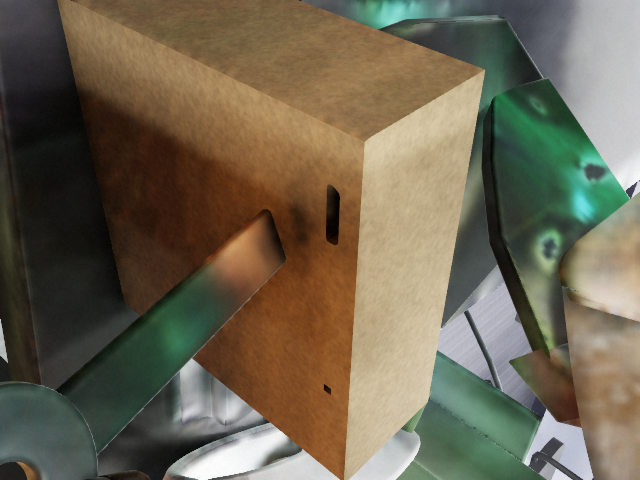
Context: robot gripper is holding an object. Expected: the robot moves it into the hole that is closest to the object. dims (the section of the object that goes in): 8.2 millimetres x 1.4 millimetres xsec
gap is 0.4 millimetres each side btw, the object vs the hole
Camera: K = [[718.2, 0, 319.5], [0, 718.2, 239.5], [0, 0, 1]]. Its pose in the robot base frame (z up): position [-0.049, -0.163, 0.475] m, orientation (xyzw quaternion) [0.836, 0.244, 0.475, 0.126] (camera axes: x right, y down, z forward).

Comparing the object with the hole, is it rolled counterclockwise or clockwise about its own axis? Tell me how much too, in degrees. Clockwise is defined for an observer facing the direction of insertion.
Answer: 22° counterclockwise
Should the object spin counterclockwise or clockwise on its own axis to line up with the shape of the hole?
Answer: Clockwise
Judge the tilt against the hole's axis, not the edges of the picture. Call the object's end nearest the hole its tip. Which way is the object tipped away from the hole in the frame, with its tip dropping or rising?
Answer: rising
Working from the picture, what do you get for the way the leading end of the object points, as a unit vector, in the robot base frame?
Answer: [0.67, 0.70, -0.25]
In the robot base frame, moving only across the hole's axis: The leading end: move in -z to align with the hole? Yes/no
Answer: No
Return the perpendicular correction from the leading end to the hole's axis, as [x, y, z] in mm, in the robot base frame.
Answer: [-3.9, 3.3, 7.0]
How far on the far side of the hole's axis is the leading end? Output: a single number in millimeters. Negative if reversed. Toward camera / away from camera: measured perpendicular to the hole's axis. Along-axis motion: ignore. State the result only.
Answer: 8
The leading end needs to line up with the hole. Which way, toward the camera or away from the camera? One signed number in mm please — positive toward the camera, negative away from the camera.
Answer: 8
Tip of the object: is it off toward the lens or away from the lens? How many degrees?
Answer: Away from the lens, 12°
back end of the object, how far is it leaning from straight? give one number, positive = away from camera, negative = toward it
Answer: -12°
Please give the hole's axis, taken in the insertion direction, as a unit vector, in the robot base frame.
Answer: [0.65, 0.76, 0.00]
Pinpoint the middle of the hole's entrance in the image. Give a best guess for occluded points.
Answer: (332, 216)
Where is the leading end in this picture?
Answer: (277, 233)
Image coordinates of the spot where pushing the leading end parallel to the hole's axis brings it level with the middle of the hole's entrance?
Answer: (292, 224)
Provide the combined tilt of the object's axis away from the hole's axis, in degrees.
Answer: 15
